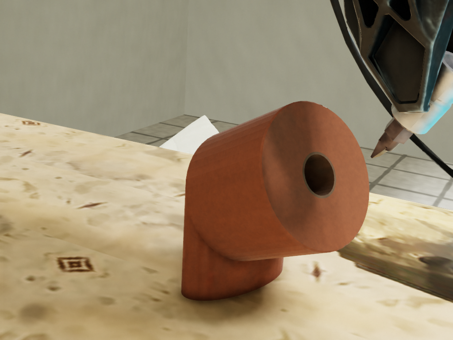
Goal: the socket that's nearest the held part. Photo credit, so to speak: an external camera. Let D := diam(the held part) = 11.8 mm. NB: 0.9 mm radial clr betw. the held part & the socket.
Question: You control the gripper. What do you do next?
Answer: Tilt the held part's rear end 29° down in the image, pivoting on its leading end. Move the held part 1.2 mm down in the image and 1.1 mm away from the camera. Then push it straight in.
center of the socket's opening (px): x=319, y=174
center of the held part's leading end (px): x=375, y=156
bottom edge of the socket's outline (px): x=325, y=195
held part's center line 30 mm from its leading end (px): x=443, y=79
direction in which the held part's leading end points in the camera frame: [-0.41, 0.63, 0.66]
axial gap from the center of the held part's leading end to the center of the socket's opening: 23.6 mm
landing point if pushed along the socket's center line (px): x=316, y=171
